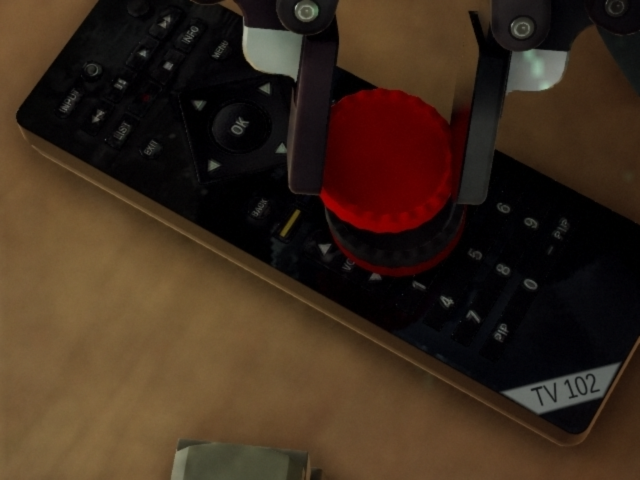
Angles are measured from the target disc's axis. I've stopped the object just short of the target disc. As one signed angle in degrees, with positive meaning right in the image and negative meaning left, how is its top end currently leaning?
7.2°
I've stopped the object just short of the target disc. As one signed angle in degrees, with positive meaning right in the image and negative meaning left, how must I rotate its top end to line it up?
-7.2°
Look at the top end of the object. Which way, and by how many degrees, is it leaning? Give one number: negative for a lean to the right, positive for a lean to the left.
-7.2°
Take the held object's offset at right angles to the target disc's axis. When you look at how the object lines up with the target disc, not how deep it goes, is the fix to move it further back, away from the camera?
Yes
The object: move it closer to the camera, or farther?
Farther
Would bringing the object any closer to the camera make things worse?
Yes
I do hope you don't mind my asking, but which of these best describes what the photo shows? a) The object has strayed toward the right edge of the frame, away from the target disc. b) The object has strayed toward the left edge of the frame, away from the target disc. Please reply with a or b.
b
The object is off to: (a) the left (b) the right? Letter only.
a
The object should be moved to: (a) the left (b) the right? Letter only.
b
